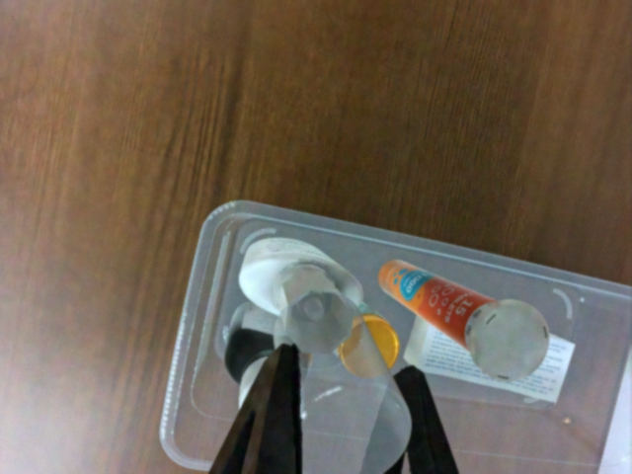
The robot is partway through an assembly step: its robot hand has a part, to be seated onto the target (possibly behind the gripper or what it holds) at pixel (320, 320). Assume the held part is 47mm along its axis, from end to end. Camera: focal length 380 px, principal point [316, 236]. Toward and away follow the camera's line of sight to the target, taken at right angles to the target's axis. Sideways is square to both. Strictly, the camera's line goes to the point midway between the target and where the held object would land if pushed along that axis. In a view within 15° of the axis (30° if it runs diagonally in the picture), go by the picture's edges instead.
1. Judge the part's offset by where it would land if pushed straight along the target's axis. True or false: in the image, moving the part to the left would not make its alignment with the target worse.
False
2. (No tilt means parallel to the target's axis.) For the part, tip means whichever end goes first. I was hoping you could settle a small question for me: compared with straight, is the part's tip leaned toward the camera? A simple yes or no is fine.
Yes
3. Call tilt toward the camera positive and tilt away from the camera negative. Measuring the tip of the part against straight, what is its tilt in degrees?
+11°
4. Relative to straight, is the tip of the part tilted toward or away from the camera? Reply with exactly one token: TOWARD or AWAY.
TOWARD
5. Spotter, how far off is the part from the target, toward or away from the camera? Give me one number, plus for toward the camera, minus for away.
-1 mm
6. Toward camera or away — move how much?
1 mm toward the camera.
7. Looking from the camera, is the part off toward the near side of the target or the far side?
Far side
